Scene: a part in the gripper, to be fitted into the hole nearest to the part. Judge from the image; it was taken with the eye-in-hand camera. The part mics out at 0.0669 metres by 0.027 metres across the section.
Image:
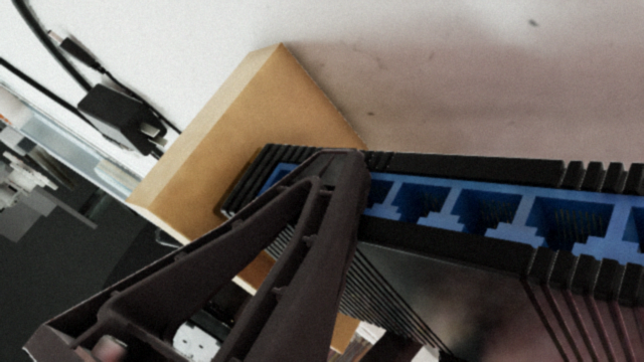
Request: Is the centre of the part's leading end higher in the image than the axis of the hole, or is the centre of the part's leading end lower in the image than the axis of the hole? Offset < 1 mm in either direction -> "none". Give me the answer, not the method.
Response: none
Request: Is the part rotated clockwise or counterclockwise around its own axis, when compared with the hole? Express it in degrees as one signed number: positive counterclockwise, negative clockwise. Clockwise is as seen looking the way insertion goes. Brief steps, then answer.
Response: Across its leading end, its midline runs from (281, 266) to (320, 202)
Matched to the hole, that would run from (281, 266) to (320, 202)
So it's rolled about 0°
=> 0
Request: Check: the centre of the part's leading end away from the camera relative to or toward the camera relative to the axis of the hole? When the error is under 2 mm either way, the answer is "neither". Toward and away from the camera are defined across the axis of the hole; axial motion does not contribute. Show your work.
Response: Leading end at (301, 233), hole at (298, 234)
Gap along the axis ≈ 9.2 mm
Pushed straight in, it lands at (286, 229)
Its miss has a component of 12.7 px toward the camera
Scale that way ≈ 2.2 px/mm
Offset = 12.7 / 2.2 = 5.8 mm
=> Toward
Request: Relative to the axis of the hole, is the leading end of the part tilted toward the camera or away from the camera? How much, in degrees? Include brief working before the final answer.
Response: If it were straight, the part would be seen about 37° from end-on
It's seen about 43° from end-on
Its tail end leans 43 - 37 = 6° away from the camera, so its leading end points toward the camera
=> 6° toward
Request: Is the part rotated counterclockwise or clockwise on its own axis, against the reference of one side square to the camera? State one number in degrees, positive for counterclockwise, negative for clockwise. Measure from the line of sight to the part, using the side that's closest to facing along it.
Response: -23
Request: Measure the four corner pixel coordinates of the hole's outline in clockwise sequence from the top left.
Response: (259, 145), (366, 251), (332, 310), (210, 211)
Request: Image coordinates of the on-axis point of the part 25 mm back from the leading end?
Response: (354, 247)
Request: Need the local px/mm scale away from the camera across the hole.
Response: 2.2
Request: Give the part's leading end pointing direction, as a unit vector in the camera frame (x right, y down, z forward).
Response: [-0.69, -0.08, 0.71]
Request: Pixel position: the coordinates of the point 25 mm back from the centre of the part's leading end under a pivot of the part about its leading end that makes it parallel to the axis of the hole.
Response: (348, 246)
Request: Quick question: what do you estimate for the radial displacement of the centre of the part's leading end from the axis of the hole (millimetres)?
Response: 5.8
